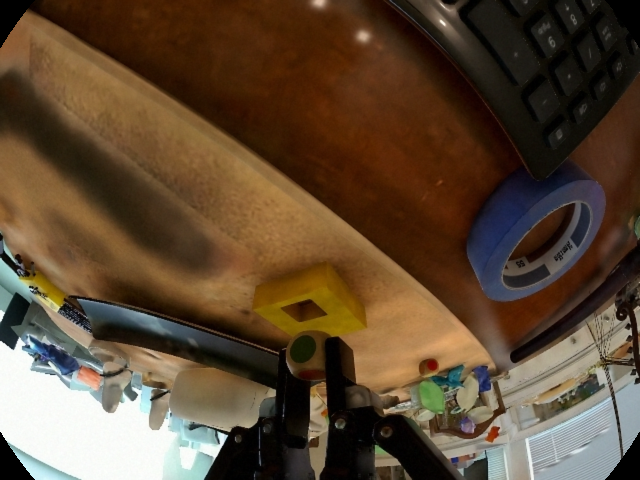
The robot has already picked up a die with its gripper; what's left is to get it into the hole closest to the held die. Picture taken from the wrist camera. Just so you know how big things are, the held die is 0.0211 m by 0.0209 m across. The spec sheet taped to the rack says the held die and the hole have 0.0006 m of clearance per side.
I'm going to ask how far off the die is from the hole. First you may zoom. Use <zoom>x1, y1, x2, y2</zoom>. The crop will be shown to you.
<zoom>230, 260, 400, 430</zoom>
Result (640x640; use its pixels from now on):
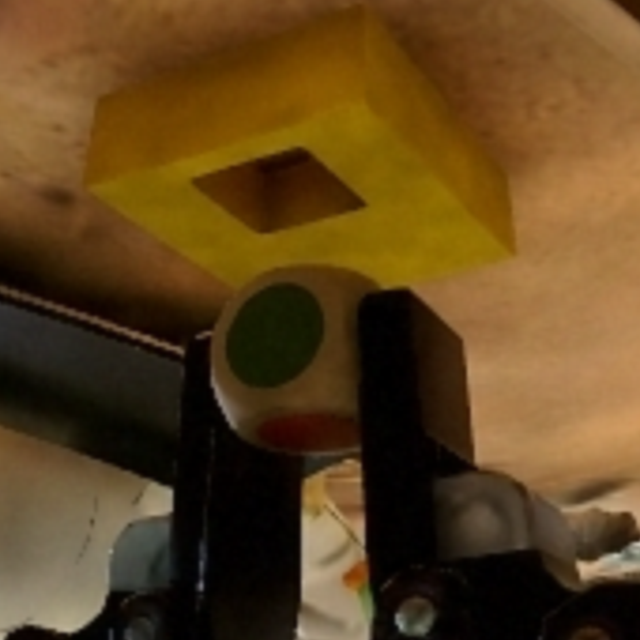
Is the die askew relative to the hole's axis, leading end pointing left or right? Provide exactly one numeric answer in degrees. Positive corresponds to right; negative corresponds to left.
0
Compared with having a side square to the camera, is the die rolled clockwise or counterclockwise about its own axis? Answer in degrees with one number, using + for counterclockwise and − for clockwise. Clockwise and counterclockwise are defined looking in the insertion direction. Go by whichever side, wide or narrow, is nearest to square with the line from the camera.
29
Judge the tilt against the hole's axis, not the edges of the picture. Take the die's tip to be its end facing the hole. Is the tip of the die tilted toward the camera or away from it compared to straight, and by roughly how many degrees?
Away from the camera, 4°
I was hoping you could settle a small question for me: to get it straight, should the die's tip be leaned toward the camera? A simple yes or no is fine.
Yes
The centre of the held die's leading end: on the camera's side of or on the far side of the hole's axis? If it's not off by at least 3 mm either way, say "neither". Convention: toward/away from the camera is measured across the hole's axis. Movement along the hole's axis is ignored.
Camera's side
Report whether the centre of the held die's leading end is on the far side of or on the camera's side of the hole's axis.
Camera's side
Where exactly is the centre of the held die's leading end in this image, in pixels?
(313, 296)
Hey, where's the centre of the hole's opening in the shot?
(279, 194)
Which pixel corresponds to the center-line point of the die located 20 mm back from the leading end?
(312, 425)
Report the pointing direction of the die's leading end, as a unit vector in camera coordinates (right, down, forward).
[-0.01, -0.64, 0.76]
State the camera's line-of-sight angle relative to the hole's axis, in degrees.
60°
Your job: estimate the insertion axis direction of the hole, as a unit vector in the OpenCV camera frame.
[-0.01, -0.70, 0.72]
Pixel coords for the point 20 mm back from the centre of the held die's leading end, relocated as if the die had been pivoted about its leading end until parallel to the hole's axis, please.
(312, 428)
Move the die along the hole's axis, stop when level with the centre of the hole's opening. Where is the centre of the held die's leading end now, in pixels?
(314, 161)
